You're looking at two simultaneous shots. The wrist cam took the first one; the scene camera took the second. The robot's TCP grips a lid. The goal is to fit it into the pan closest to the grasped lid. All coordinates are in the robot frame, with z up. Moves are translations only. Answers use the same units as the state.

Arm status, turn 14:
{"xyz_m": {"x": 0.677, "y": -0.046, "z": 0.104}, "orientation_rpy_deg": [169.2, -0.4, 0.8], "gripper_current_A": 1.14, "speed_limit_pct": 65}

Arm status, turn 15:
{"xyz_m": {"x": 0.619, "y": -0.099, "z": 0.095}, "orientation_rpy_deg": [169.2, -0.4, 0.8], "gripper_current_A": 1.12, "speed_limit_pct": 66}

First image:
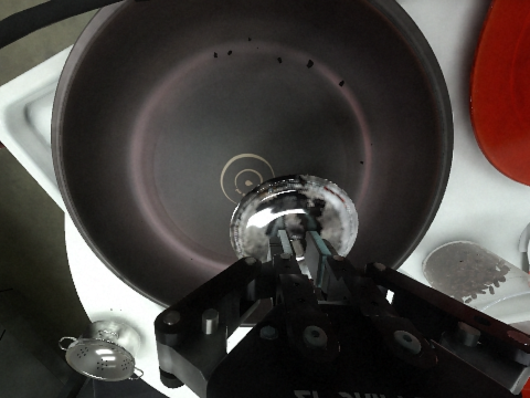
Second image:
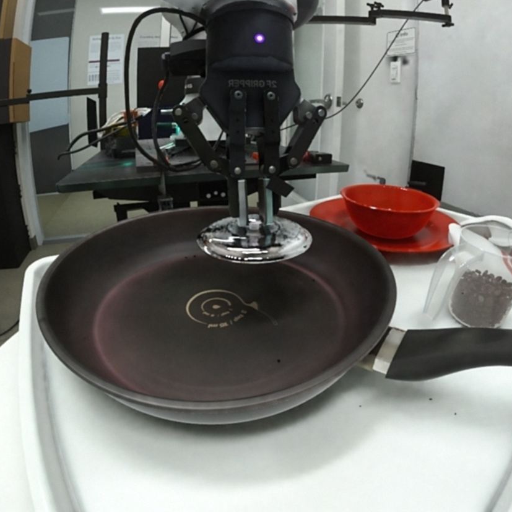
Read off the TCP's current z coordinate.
0.095
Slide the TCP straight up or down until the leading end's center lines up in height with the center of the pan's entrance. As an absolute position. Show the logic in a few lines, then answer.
Now at {"x": 0.619, "y": -0.099, "z": 0.095}
Move by {"x": 0.000, "y": 0.000, "z": -0.021}
x: 0.619 + 0.000 = 0.619
y: -0.099 + 0.000 = -0.099
z: 0.095 - 0.021 = 0.074
Final answer: {"x": 0.619, "y": -0.099, "z": 0.074}
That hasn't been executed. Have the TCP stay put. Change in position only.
{"x": 0.000, "y": 0.000, "z": 0.000}
